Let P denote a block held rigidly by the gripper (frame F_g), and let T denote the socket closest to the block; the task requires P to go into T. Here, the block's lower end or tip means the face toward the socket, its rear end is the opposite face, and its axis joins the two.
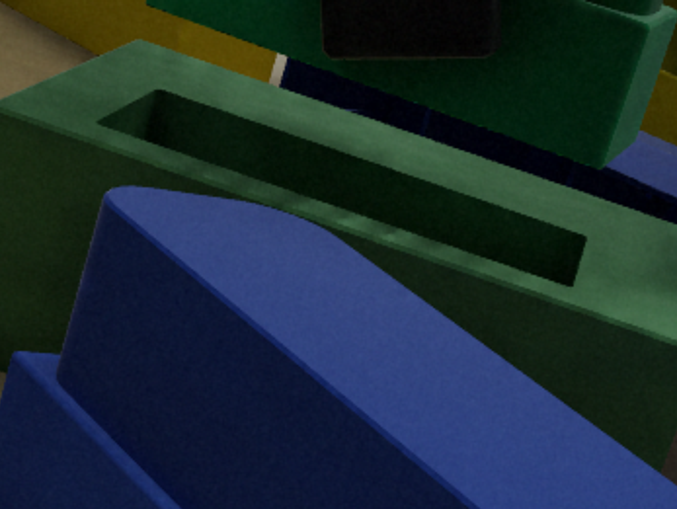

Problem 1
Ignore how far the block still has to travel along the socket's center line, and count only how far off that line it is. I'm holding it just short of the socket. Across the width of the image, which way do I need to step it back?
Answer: To the left.
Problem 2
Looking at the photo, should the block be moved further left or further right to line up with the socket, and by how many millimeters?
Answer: Further left, 1 mm
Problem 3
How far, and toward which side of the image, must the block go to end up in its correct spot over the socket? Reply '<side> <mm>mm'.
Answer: left 1mm
